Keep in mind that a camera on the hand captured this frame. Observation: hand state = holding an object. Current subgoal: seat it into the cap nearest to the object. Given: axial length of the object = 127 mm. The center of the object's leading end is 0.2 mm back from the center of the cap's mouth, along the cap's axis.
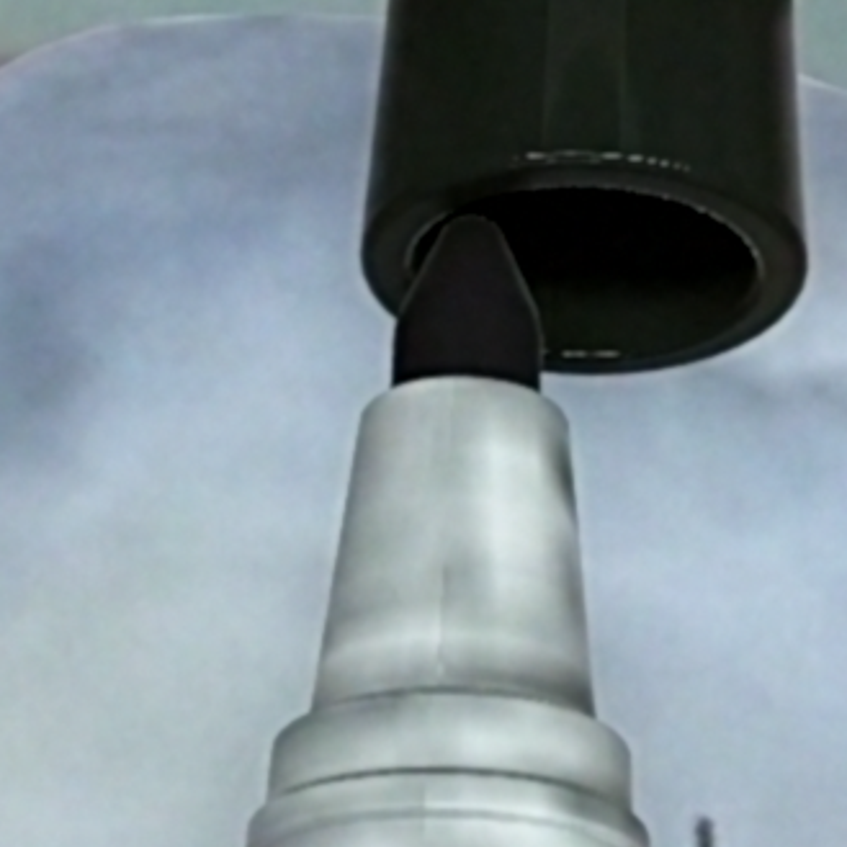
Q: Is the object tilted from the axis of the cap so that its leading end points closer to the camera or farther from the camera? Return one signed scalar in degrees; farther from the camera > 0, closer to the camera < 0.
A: -0.6

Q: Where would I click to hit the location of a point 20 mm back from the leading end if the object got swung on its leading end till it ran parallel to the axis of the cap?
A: [444, 778]

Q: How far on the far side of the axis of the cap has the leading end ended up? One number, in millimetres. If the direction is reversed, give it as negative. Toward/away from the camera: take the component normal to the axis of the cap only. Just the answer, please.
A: -3.9

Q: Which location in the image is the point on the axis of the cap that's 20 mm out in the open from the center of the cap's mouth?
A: [570, 814]

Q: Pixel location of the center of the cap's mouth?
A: [584, 278]

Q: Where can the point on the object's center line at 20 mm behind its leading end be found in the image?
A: [451, 780]

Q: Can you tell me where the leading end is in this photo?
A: [471, 225]

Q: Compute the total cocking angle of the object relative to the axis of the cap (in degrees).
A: 0.9°
